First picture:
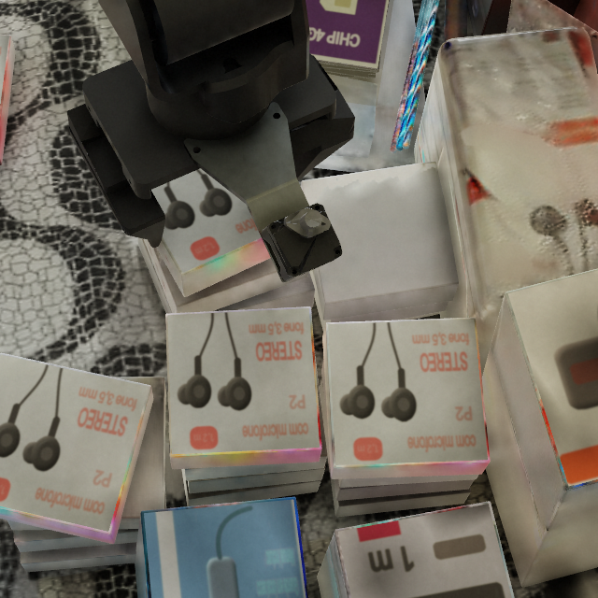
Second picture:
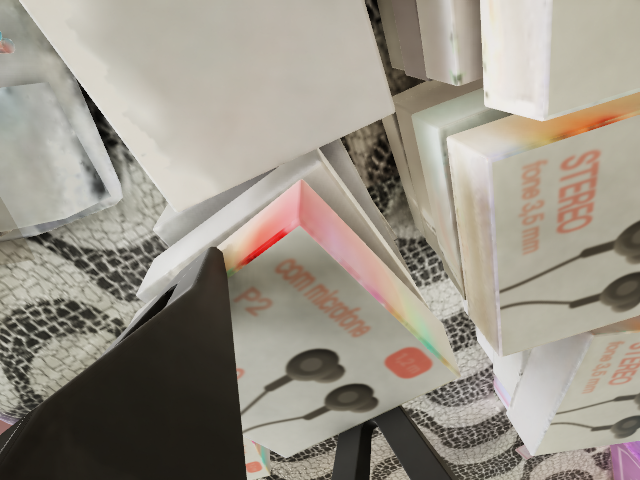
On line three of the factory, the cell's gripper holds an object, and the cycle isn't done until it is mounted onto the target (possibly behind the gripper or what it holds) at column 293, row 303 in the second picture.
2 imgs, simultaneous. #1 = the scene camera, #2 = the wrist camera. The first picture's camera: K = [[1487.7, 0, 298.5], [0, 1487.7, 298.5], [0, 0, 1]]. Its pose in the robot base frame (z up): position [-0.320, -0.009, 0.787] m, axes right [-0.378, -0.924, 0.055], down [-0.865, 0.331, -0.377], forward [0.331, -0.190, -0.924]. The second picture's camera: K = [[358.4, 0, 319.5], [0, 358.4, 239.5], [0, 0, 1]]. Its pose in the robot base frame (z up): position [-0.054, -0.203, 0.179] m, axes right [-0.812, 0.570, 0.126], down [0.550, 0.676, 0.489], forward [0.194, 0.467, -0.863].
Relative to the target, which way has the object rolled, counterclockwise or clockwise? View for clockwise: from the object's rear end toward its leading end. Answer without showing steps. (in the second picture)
Counterclockwise

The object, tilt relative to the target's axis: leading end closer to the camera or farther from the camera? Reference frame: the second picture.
Closer

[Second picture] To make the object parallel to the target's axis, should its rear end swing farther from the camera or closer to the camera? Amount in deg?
5 degrees closer
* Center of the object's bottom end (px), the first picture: (217, 213)
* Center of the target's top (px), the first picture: (218, 219)
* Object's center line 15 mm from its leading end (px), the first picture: (216, 198)
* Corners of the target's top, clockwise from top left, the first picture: (127, 181), (256, 137), (310, 259), (177, 306)
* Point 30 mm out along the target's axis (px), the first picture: (218, 194)
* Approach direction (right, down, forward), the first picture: [-0.05, 0.38, 0.92]
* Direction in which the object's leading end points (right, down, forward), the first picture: [0.00, 0.49, 0.87]
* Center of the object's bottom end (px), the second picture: (294, 317)
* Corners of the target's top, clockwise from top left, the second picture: (135, 296), (320, 161), (428, 308), (274, 399)
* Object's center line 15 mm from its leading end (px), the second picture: (292, 352)
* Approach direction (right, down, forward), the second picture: [-0.13, -0.49, 0.86]
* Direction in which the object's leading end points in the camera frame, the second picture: [-0.02, -0.56, 0.83]
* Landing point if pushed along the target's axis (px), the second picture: (293, 303)
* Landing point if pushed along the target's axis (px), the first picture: (217, 219)
